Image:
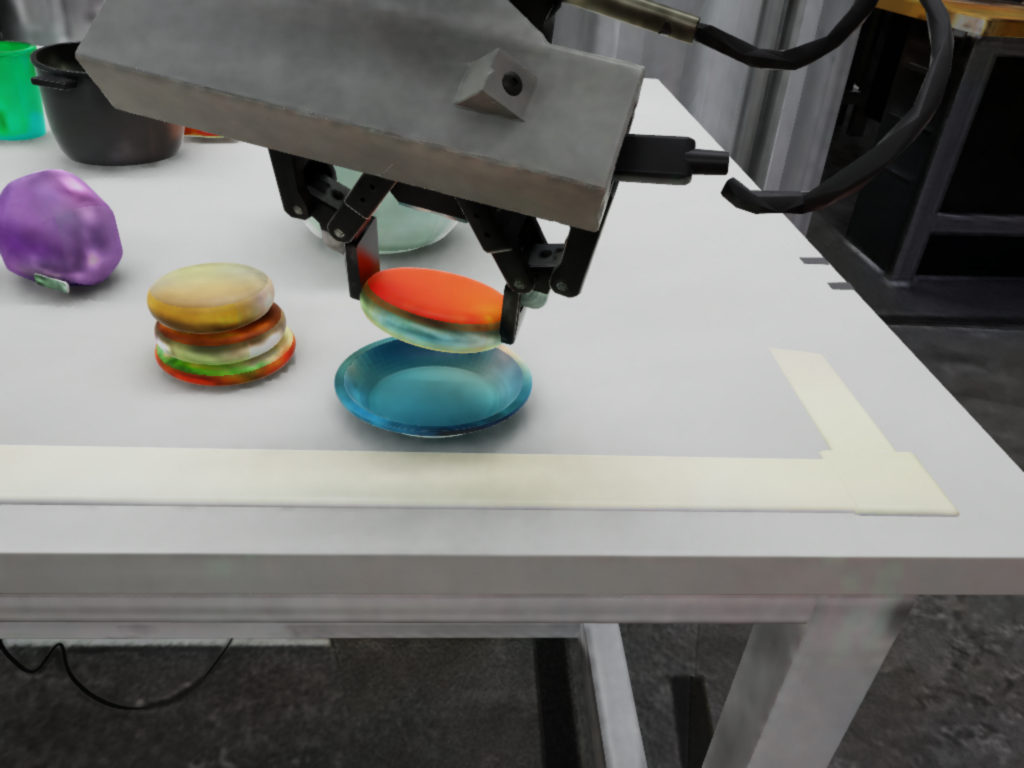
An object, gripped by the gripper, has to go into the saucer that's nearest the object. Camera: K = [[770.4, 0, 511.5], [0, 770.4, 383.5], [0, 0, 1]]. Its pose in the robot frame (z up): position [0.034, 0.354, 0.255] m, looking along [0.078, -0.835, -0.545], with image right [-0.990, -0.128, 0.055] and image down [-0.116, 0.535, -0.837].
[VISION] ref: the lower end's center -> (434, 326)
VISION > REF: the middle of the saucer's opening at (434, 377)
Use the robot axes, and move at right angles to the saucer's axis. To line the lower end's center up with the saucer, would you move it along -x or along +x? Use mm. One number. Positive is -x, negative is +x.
0
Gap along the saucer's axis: 29 mm
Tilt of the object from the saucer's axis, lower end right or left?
Left
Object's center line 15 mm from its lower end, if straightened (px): (434, 298)
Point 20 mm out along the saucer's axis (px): (434, 343)
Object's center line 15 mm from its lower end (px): (439, 298)
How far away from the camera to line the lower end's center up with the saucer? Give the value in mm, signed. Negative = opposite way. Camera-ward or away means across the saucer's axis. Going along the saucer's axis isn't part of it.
0
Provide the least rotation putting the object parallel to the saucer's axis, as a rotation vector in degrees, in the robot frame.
[-8, 9, 0]
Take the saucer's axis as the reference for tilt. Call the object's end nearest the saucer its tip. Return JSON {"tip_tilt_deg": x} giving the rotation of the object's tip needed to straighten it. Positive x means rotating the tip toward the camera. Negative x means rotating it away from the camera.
{"tip_tilt_deg": -6.5}
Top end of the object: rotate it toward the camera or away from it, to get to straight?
Toward
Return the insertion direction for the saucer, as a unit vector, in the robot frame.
[0.00, 0.00, -1.00]
